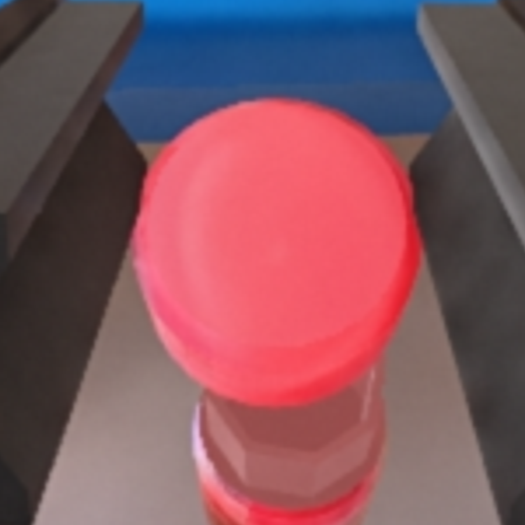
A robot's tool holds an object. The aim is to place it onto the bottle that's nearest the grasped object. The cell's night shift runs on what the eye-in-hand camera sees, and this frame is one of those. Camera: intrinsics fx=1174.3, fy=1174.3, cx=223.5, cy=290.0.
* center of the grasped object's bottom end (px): [275, 280]
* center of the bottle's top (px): [296, 375]
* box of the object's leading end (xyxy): [146, 160, 404, 407]
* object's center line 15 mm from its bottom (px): [276, 236]
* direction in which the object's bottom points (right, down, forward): [0.03, 0.28, 0.96]
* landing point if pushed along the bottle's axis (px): [272, 346]

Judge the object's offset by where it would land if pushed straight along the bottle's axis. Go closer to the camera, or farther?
Closer.

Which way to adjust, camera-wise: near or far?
Near.

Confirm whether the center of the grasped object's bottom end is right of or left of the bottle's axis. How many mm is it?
3 mm left

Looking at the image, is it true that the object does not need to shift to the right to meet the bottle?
No

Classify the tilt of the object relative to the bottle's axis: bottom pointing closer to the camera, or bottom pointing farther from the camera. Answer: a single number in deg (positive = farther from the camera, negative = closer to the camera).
7

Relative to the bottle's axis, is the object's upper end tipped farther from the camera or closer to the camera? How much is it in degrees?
7° closer
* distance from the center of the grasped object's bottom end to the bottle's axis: 5 mm
